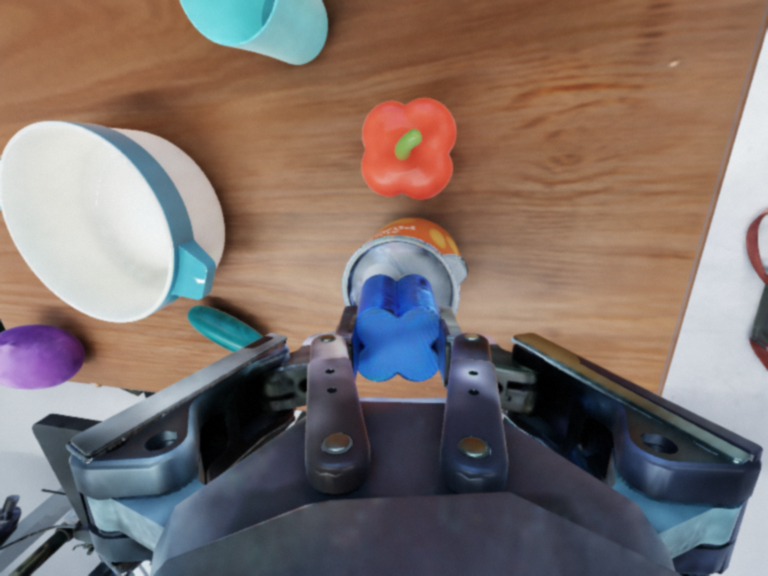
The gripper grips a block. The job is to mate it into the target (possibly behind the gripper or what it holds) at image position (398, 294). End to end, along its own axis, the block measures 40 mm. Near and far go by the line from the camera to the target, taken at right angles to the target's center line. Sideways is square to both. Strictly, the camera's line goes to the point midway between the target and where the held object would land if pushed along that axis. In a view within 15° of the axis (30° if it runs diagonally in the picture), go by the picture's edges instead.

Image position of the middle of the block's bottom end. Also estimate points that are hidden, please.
[396, 306]
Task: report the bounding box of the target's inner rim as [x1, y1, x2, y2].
[347, 242, 452, 340]
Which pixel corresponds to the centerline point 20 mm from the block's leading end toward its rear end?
[397, 324]
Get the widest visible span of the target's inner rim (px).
107 px
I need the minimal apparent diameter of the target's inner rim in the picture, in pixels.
96 px
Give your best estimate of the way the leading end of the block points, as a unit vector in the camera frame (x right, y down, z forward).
[0.02, -0.38, 0.92]
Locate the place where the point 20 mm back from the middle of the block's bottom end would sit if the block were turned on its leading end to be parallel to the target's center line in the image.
[388, 323]
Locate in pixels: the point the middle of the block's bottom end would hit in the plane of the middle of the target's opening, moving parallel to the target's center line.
[398, 302]
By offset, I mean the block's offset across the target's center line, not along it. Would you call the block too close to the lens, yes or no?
No
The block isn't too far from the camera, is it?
Yes, it is.
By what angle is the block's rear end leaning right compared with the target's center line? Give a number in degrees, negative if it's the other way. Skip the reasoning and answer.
+11.1
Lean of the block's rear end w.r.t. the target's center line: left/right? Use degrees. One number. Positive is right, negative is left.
+11.1
